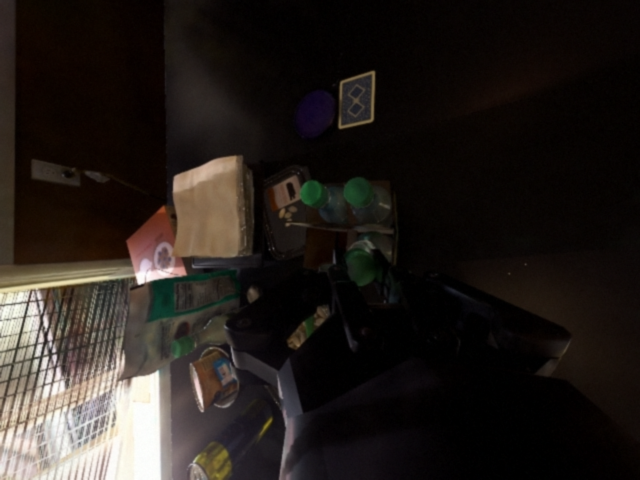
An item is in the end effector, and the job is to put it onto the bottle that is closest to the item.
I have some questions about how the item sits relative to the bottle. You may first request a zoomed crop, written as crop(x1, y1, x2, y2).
crop(300, 220, 400, 320)
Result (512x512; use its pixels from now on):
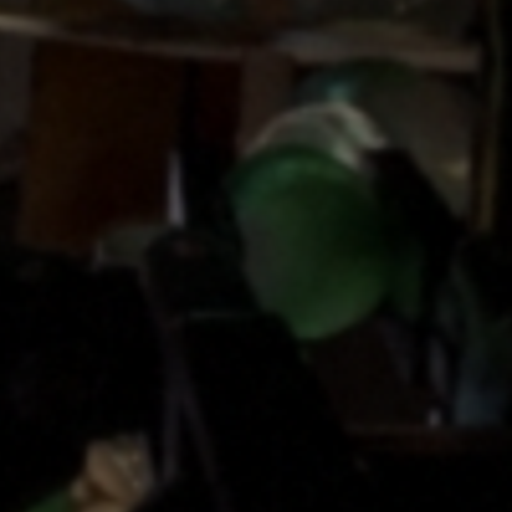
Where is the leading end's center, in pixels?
(288, 215)
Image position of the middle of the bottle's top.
(298, 170)
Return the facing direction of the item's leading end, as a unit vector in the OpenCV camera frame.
[0.01, -0.25, 0.97]
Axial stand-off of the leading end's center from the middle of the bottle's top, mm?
Can't tell exactly from nearly end-on: about 7 to 27 mm. A side view would settle it.
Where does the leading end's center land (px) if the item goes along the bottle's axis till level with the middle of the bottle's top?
(312, 208)
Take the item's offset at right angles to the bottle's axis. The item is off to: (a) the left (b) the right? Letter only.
b
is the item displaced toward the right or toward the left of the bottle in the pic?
toward the right
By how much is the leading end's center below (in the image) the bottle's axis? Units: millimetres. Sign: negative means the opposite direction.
6.6
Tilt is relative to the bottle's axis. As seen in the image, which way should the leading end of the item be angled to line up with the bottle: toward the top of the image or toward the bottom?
bottom
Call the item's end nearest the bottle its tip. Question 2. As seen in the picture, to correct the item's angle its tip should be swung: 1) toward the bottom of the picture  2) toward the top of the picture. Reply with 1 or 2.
1
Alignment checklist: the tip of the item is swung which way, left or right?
left
